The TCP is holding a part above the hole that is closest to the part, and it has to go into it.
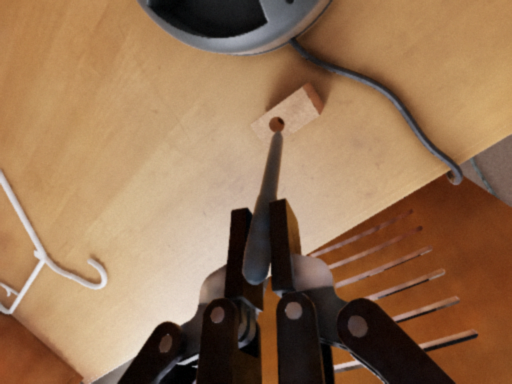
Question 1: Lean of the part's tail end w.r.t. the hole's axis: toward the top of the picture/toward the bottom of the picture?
down

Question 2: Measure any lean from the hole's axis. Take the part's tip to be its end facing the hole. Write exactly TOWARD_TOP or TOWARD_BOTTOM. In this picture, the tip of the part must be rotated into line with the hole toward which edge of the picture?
TOWARD_BOTTOM

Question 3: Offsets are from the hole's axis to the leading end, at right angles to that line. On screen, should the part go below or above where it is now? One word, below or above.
above

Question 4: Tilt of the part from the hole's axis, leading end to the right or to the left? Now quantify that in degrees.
left, 9°

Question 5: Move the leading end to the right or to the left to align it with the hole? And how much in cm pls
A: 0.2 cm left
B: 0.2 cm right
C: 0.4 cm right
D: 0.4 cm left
D

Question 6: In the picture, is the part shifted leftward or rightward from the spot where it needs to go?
It's shifted rightward.
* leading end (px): (278, 131)
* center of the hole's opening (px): (276, 124)
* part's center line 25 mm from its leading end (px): (276, 144)
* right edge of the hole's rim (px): (284, 125)
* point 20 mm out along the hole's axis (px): (270, 130)

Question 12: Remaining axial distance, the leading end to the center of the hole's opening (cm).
Hard to tell from this far: probably 0 to 2.3 cm. A closer look would settle it.
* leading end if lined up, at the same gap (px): (274, 127)
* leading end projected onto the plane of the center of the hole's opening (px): (281, 129)
